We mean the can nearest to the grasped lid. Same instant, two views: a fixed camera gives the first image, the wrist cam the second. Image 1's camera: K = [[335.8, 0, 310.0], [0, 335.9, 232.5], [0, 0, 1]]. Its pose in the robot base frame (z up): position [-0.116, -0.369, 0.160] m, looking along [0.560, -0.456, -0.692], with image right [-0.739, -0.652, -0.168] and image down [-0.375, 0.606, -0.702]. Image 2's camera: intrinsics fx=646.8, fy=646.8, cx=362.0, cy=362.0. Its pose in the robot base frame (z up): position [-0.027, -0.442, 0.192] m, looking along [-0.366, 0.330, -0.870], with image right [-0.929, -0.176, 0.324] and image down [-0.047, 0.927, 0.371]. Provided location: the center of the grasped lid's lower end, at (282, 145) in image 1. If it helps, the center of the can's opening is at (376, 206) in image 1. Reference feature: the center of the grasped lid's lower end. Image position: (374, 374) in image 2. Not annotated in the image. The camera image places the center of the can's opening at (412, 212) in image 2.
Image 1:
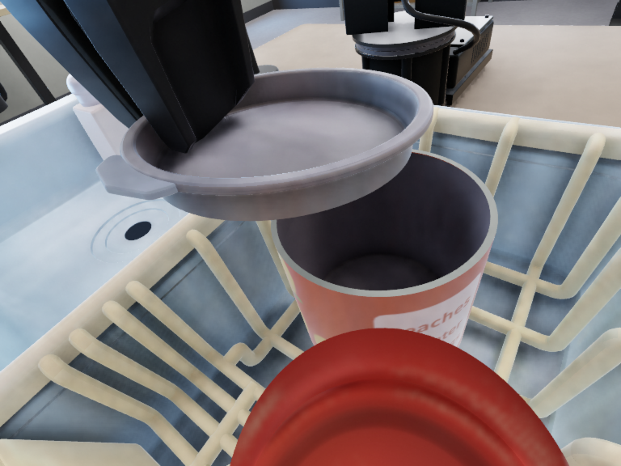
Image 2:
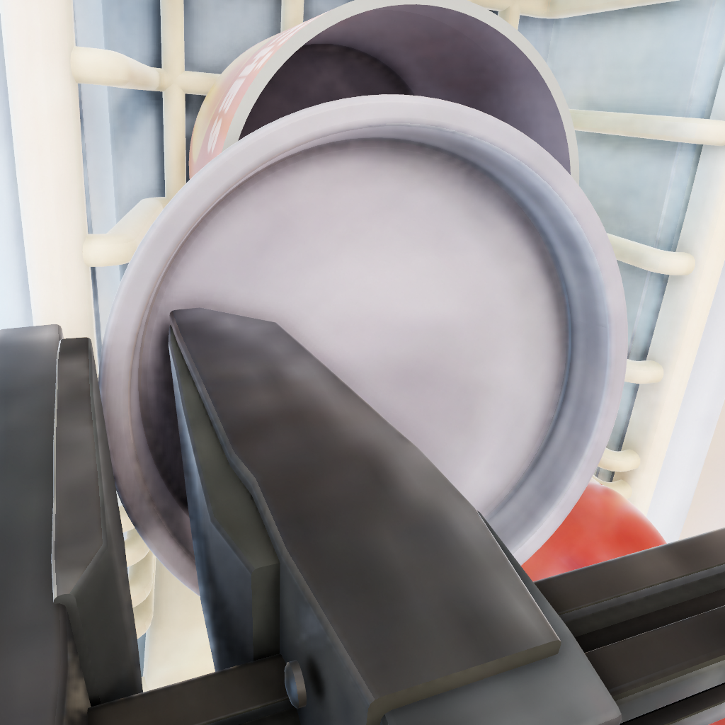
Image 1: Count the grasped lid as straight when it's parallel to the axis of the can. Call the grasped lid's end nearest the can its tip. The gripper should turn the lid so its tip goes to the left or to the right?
So the tip goes to the right.
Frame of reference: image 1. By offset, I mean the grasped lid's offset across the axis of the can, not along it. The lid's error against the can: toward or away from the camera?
Toward
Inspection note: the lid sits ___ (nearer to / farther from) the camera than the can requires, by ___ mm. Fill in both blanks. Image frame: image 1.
Nearer to, 4.1 mm
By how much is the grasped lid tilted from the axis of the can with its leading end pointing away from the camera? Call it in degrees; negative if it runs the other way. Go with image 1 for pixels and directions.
-5
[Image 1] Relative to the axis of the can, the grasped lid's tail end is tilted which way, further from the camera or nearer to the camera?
Further
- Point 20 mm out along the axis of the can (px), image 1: (373, 146)
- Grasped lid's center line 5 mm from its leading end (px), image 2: (388, 385)
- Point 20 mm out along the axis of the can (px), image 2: (469, 237)
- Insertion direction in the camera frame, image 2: [-0.32, -0.37, 0.87]
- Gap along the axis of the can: 26.8 mm
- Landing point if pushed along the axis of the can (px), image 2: (319, 311)
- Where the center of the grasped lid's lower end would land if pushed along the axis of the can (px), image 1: (303, 226)
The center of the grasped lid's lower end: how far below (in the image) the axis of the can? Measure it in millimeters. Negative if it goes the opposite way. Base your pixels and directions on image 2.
+15.2
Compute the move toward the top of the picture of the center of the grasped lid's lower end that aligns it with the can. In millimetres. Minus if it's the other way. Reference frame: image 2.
+15.2
